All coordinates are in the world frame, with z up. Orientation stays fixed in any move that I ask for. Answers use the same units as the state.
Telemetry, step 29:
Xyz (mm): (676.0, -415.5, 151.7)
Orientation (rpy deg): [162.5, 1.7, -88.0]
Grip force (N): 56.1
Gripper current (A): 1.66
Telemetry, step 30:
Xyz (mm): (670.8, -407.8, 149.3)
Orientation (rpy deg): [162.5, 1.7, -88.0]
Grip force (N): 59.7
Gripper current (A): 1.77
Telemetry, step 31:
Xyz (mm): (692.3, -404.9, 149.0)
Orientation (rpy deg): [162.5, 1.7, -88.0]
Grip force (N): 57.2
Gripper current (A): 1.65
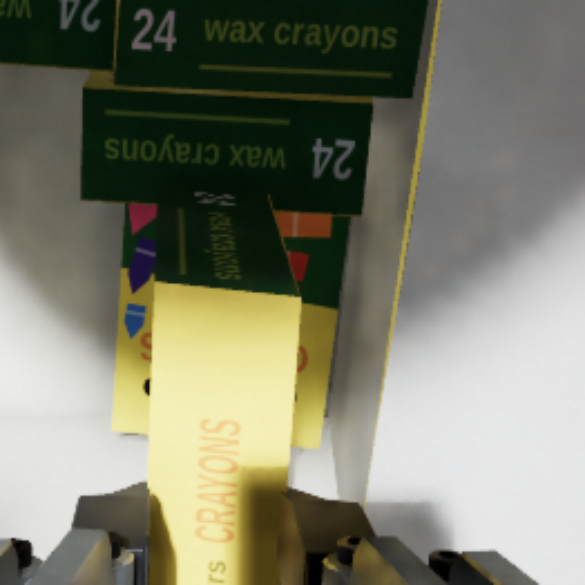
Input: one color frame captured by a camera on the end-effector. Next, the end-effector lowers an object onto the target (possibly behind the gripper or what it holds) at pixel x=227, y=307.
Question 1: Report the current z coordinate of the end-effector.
149.0

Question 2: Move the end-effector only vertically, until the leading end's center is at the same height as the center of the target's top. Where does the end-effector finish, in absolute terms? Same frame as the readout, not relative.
(692.3, -404.9, 80.4)

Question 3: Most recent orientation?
[162.5, 1.7, -88.0]

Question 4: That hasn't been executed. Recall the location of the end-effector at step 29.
(676.0, -415.5, 151.7)
